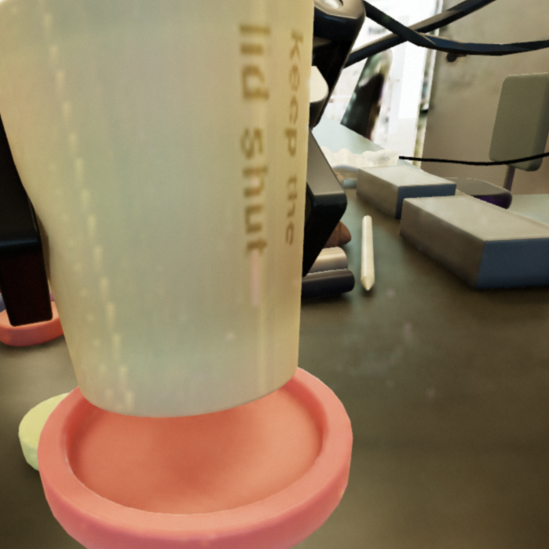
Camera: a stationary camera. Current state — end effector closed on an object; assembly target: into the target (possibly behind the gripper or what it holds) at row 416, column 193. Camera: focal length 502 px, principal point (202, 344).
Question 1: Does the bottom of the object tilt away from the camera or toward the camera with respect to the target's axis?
toward

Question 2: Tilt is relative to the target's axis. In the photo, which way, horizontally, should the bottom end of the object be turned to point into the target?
Left

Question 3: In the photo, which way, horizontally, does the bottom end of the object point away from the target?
Right

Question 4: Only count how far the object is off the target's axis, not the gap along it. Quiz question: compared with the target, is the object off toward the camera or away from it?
Away from it
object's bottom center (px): (188, 369)
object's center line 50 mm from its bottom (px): (151, 47)
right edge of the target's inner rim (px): (322, 406)
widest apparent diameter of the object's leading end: 219 px
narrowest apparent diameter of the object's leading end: 79 px
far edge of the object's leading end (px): (187, 338)
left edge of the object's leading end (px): (81, 382)
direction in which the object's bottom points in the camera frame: [0.10, 0.95, 0.31]
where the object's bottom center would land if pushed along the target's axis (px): (191, 408)
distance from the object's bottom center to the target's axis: 2.6 mm
